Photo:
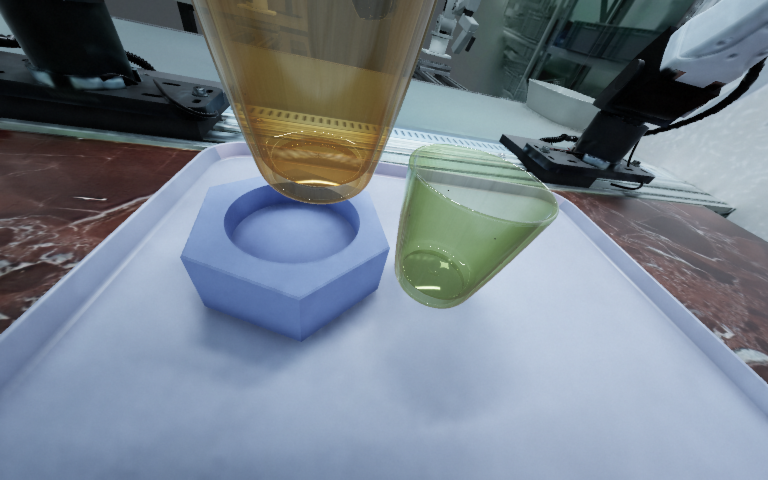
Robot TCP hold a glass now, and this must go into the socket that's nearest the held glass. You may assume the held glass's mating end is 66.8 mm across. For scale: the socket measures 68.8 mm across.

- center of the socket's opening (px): [297, 215]
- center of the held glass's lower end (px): [318, 170]
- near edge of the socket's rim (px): [295, 263]
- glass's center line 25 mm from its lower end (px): [318, 129]
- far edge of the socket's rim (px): [298, 182]
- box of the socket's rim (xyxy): [224, 182, 359, 263]
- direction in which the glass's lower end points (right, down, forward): [-0.20, 0.63, 0.75]
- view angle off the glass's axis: 53.9°
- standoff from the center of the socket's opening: 15.0 mm
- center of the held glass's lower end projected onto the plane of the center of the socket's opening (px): [317, 192]
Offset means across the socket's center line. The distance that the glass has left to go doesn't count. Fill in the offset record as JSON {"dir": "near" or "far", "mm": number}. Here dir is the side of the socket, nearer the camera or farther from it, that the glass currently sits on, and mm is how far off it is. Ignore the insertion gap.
{"dir": "far", "mm": 23.9}
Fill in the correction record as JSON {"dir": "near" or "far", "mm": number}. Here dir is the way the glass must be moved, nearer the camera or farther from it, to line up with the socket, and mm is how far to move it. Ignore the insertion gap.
{"dir": "near", "mm": 23.9}
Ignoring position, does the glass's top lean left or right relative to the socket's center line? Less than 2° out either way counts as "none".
none
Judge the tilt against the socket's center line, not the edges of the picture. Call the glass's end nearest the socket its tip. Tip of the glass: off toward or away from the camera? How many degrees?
Away, 7.5°
